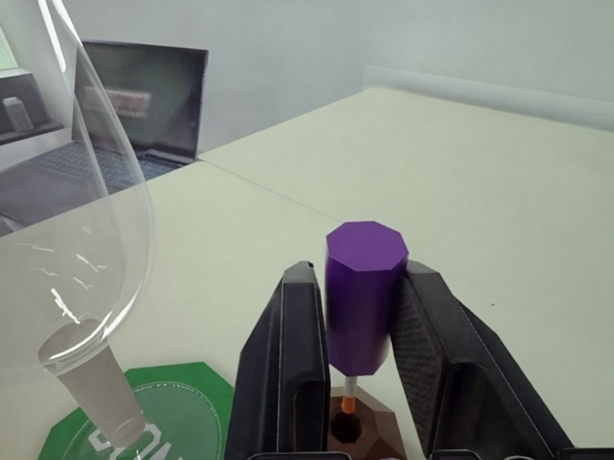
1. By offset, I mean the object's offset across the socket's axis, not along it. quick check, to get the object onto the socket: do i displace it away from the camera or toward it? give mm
toward the camera, 2 mm
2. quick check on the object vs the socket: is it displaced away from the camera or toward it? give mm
away from the camera, 2 mm
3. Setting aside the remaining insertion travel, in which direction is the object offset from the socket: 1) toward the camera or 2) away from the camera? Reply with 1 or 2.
2
